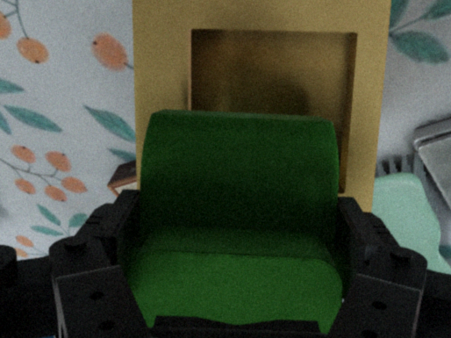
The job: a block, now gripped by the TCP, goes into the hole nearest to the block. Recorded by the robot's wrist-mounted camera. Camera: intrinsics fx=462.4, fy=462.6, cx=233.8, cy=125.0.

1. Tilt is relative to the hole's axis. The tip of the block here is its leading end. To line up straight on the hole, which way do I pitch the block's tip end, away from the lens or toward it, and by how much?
Toward the lens, 8°

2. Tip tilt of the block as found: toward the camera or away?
As found, the tip is tilted 8° away from the camera.

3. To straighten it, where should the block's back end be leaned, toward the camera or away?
It should be leaned away from the camera.

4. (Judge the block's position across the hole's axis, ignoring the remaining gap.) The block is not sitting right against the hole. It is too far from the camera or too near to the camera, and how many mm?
Too far from the camera, by 27.4 mm.

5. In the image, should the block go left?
No

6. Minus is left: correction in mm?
15.8 mm

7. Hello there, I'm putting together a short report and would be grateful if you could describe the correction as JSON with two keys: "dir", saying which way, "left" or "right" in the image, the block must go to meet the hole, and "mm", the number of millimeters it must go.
{"dir": "right", "mm": 15.8}
